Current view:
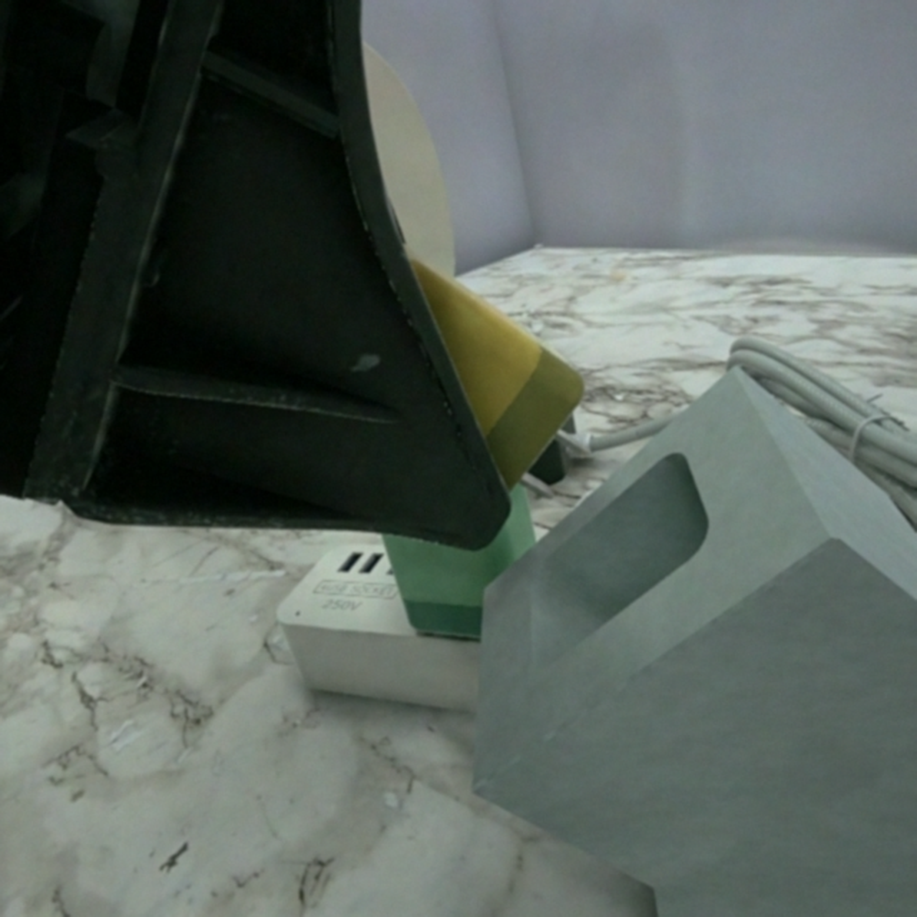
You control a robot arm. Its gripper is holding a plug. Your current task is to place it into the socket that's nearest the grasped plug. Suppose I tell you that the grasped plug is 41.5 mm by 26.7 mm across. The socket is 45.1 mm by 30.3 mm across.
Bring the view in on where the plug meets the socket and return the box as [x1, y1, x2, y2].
[290, 280, 820, 810]
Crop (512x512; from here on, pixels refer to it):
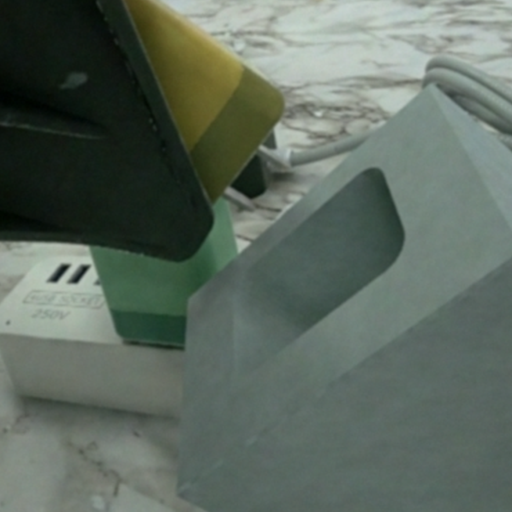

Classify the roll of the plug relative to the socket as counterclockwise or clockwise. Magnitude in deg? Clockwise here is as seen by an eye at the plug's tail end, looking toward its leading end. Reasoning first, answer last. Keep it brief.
Across its leading end, its midline runs from (250, 209) to (287, 163)
Matched to the socket, that would run from (248, 205) to (289, 167)
So it's rolled about 14° counterclockwise
Answer: counterclockwise, 14 deg

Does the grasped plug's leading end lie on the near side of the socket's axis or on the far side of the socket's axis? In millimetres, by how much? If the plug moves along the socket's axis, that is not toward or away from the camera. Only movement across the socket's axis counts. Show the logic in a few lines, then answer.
Leading end at (268, 186), socket at (307, 269)
Gap along the axis ≈ 4.9 mm
Pushed straight in, it lands at (284, 198)
Its miss has a component of 60.3 px to the far side
Scale that way ≈ 2.17 px/mm
Offset = 60.3 / 2.17 = 27.8 mm
Answer: far side, 27.8 mm

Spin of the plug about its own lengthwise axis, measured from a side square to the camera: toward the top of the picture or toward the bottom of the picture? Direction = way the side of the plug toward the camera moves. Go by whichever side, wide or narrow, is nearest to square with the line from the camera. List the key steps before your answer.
Across its leading end, its midline runs from (250, 209) to (287, 163)
Square to the camera, that would run from (253, 212) to (284, 161)
So it's rolled about 13° toward the bottom of the picture
Answer: down

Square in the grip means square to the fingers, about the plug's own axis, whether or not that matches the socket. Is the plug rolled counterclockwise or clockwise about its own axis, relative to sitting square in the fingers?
counterclockwise

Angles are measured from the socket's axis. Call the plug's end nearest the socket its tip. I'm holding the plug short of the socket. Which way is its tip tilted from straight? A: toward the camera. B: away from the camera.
B

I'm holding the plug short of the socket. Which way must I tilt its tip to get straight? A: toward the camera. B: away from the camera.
A
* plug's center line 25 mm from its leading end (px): (187, 138)
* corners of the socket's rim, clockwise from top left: (232, 282), (377, 156), (412, 251), (234, 386)
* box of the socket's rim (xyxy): [232, 156, 412, 386]
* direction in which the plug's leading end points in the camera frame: [0.78, 0.43, 0.45]
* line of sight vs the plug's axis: 55 deg
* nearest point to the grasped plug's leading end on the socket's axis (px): (289, 257)
